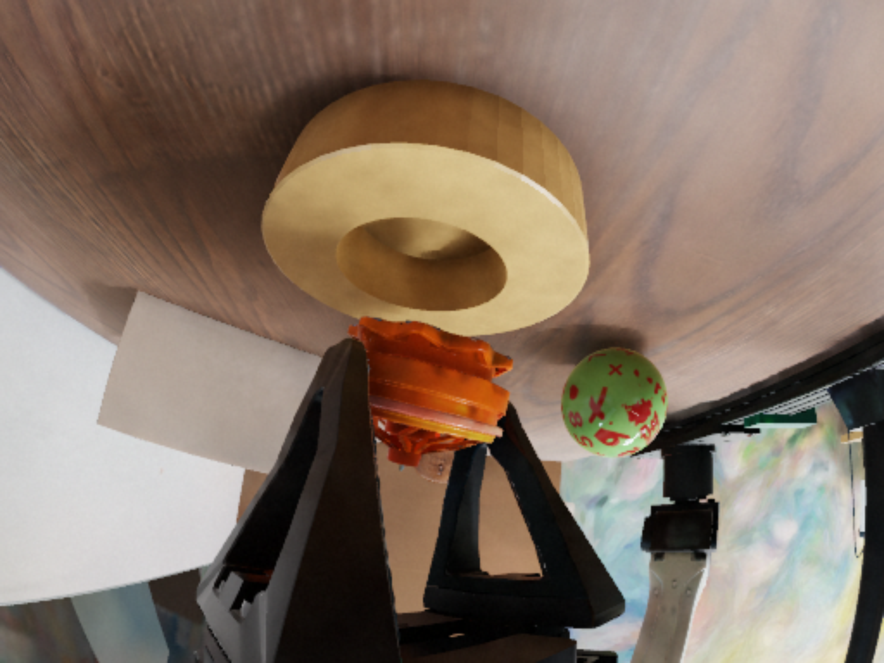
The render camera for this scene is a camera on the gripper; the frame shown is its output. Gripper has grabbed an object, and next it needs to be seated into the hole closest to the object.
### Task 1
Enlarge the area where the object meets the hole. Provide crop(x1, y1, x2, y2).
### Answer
crop(220, 210, 620, 610)
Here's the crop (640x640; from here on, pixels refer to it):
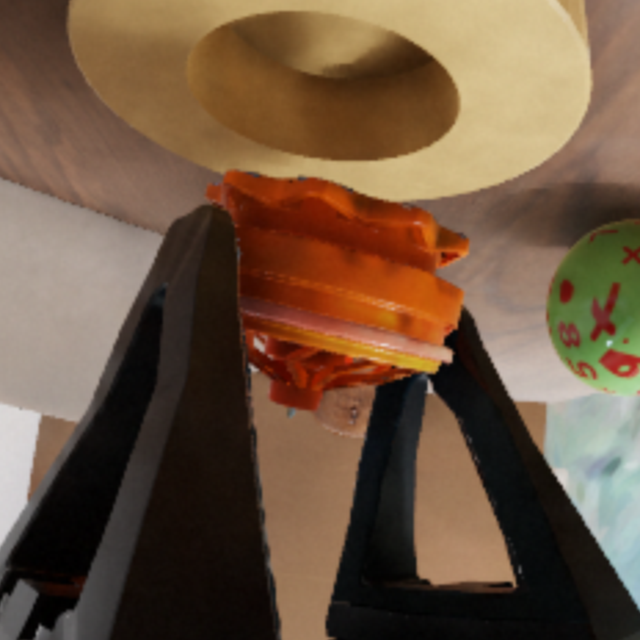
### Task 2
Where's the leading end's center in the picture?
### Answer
[337, 216]
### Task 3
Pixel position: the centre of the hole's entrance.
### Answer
[321, 99]
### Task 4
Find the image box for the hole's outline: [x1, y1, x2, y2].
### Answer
[186, 11, 459, 161]
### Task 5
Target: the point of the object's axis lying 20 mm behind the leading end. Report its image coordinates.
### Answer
[312, 321]
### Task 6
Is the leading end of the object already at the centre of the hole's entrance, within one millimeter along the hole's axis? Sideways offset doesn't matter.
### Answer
no
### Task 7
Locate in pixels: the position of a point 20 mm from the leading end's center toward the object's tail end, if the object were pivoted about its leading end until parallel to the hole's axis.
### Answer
[323, 322]
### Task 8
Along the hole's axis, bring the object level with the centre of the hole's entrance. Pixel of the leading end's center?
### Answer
[351, 114]
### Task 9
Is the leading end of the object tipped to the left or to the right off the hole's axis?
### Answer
right
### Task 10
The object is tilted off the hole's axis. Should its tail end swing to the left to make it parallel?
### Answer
no
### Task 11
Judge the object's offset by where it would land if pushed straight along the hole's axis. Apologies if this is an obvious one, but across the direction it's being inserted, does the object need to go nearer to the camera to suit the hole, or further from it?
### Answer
nearer
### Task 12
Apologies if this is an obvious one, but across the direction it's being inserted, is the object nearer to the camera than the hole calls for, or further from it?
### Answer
further
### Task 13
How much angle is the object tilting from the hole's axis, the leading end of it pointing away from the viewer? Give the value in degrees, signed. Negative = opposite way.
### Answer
-9
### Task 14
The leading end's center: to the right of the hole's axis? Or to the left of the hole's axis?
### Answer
right
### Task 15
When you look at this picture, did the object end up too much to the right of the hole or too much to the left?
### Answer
right
